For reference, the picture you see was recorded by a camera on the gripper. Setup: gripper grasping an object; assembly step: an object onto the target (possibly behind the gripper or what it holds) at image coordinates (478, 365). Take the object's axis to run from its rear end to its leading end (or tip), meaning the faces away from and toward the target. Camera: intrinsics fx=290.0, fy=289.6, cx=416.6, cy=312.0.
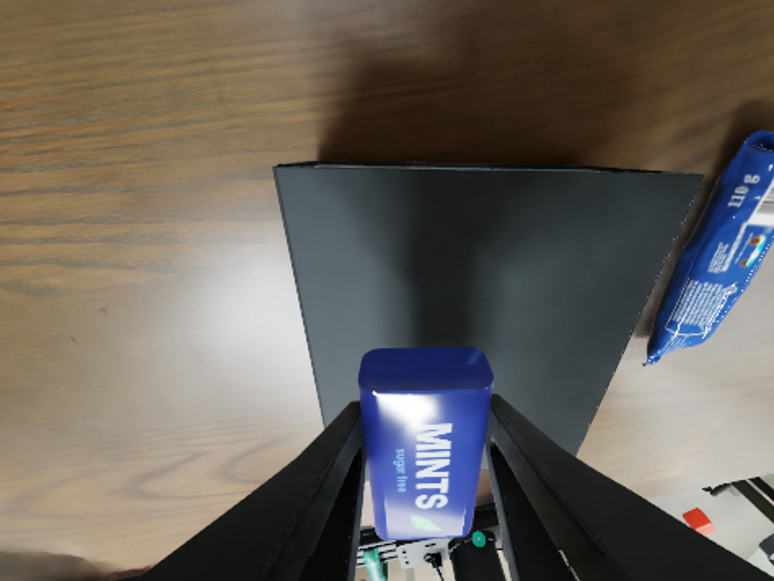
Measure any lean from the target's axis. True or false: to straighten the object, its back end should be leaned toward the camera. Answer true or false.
false
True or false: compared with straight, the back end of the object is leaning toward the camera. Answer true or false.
true
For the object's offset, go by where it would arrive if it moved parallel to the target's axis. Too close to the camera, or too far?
Too close.
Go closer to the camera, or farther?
Farther.
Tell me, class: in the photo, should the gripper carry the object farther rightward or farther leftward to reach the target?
It should carry it farther rightward.
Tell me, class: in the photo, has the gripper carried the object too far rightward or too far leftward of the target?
It has carried it too far leftward.
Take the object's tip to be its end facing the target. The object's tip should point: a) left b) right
a
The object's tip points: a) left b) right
b
